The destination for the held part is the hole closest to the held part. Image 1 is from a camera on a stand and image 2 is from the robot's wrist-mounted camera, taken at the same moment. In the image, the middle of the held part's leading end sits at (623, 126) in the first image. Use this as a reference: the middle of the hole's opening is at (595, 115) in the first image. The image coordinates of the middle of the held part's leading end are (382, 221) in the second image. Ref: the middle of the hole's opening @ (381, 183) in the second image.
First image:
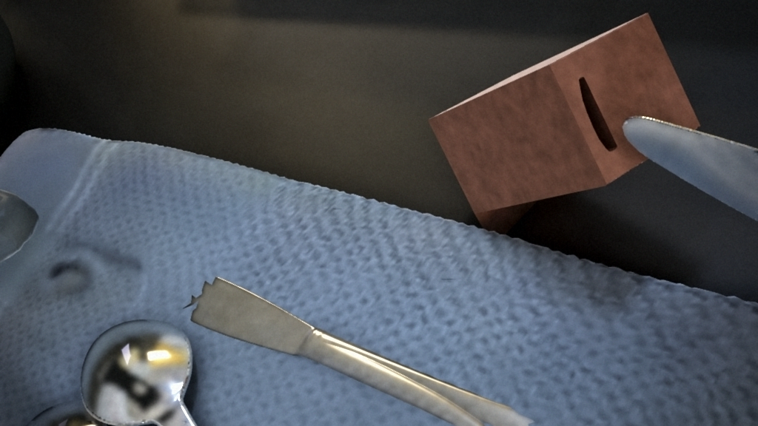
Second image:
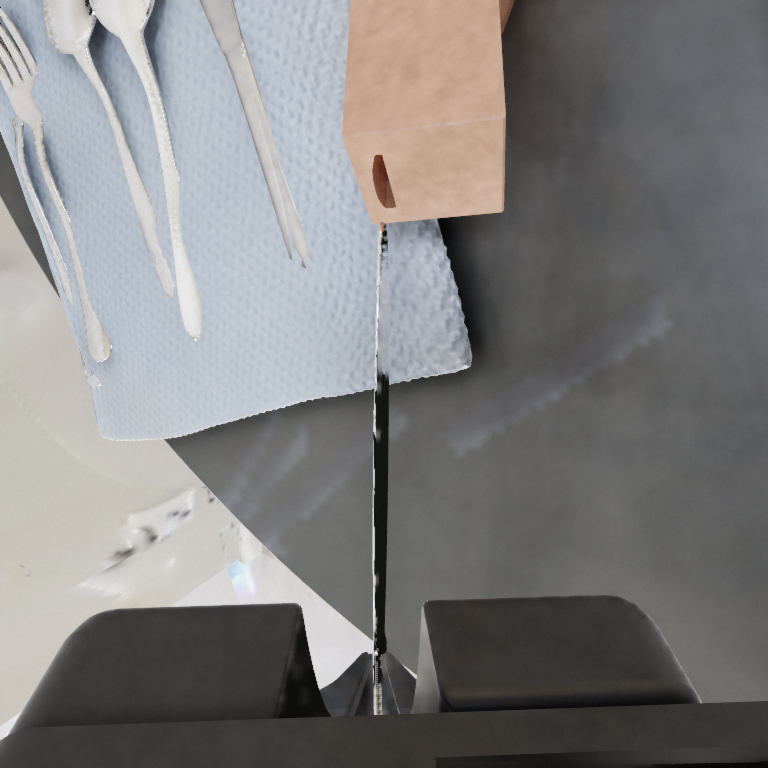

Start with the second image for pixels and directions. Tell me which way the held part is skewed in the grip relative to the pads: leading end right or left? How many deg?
2° right
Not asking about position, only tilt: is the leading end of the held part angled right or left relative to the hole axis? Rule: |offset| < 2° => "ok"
ok
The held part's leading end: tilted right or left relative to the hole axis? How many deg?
1° left
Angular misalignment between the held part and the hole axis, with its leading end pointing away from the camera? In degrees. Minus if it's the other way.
-31
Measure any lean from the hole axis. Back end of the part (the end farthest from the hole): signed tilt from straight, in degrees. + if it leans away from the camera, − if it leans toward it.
31°
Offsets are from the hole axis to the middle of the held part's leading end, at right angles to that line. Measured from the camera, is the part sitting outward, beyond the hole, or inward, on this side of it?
Outward
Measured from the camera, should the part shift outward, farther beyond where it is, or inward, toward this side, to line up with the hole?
Inward
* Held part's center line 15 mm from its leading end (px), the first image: (674, 149)
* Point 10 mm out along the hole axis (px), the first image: (623, 105)
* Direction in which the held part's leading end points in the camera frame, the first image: [-0.49, -0.40, 0.77]
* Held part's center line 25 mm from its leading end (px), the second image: (381, 327)
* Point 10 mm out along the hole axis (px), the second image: (380, 219)
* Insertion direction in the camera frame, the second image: [0.03, -0.94, 0.33]
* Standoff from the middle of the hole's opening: 7 mm
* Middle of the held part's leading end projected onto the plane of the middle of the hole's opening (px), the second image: (383, 195)
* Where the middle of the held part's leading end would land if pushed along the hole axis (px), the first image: (601, 132)
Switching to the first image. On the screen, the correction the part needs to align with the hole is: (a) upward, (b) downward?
(a) upward
